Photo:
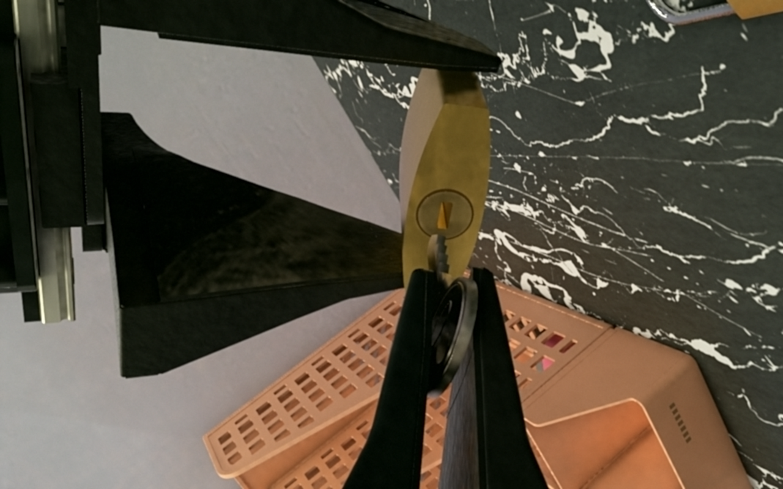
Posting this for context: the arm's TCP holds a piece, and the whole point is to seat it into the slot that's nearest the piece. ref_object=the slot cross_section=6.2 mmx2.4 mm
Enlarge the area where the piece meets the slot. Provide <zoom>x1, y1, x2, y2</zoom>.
<zoom>320, 170, 520, 370</zoom>
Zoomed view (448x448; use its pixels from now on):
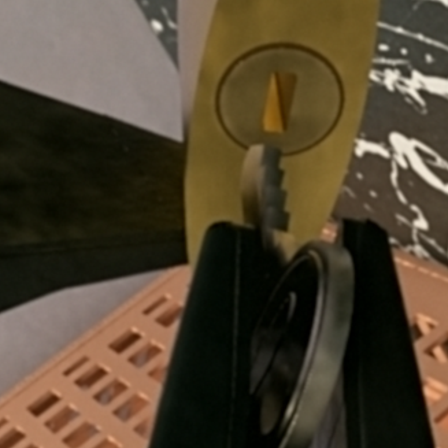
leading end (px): (256, 157)
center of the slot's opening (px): (279, 101)
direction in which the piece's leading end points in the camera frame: [0.00, -0.46, 0.89]
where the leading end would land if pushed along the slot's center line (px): (249, 100)
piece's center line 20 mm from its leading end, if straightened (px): (273, 289)
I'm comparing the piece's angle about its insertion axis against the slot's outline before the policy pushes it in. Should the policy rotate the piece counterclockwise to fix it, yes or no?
Yes.
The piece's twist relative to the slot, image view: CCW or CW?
CW
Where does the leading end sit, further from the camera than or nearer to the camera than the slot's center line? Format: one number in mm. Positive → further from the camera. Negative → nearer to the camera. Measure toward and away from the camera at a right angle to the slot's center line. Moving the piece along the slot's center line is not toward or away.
-1
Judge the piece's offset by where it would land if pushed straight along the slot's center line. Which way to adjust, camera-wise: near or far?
Far.
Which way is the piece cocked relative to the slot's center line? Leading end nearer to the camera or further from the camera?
further
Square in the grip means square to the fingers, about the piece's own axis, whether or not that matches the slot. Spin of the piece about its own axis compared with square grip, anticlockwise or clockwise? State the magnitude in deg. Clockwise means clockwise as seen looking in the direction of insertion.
12° clockwise
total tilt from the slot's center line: 3°
